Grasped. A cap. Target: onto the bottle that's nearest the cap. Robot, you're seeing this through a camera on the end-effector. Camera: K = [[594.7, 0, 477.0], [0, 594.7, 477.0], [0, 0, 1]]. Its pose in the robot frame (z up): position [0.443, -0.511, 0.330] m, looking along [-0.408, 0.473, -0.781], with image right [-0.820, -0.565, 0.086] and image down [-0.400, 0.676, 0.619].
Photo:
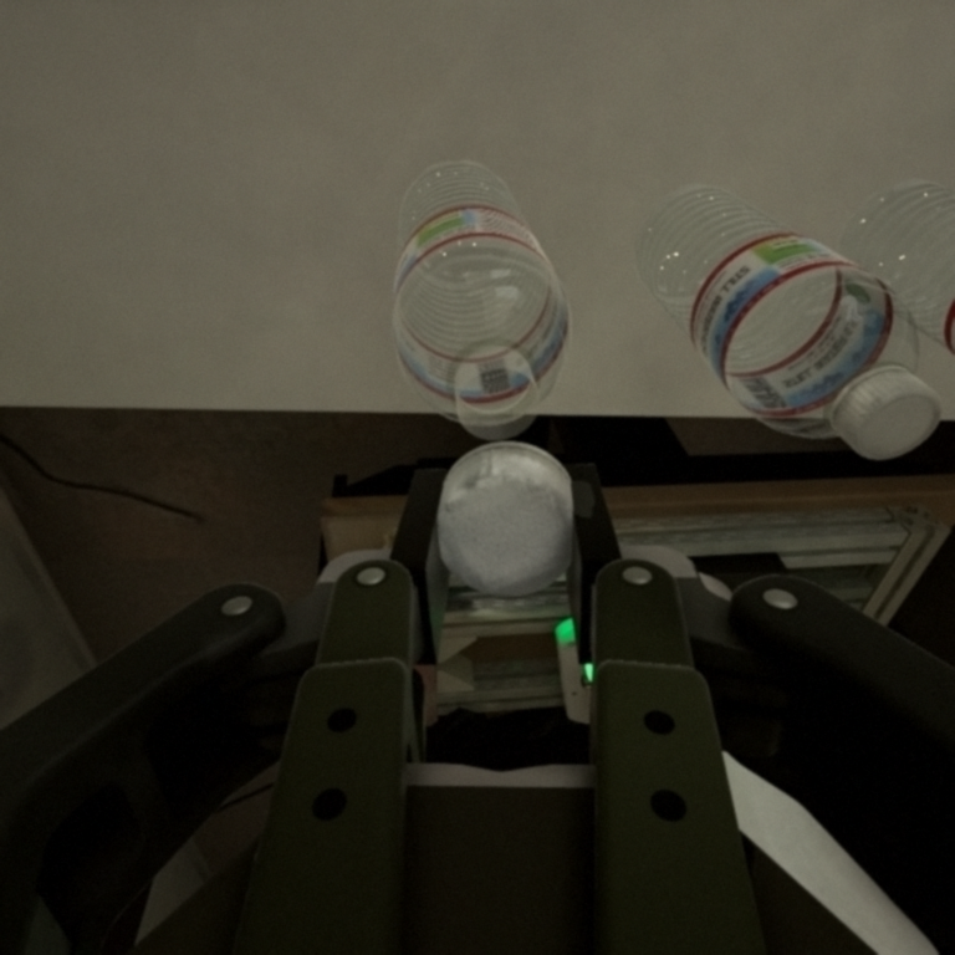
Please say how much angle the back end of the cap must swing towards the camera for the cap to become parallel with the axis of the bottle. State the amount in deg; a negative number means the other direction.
-13.5
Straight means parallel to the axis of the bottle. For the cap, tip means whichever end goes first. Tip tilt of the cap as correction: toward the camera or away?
As correction, the tip should be tilted 13.5° toward the camera.
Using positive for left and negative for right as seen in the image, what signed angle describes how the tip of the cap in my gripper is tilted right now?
-6.5°
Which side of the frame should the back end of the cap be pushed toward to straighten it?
Right
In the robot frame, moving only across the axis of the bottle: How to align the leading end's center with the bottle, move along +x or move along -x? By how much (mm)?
9.0 mm -x
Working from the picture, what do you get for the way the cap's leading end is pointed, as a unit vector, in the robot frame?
[-0.25, 0.08, -0.97]
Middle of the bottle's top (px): [493, 383]
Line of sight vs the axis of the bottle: 30.1°
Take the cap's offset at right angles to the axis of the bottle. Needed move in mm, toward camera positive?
-10.2 mm
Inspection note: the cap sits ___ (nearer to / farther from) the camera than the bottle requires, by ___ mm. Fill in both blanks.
Nearer to, 10.2 mm
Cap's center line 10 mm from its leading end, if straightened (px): [514, 536]
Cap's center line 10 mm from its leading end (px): [506, 527]
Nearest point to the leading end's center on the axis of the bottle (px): [526, 534]
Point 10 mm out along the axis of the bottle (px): [497, 399]
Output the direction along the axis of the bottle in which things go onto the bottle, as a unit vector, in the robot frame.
[0.00, 0.00, -1.00]
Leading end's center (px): [507, 503]
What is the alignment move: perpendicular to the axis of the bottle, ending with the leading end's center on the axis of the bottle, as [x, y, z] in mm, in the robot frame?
[-9.0, 5.3, 0.0]
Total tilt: 15.0°
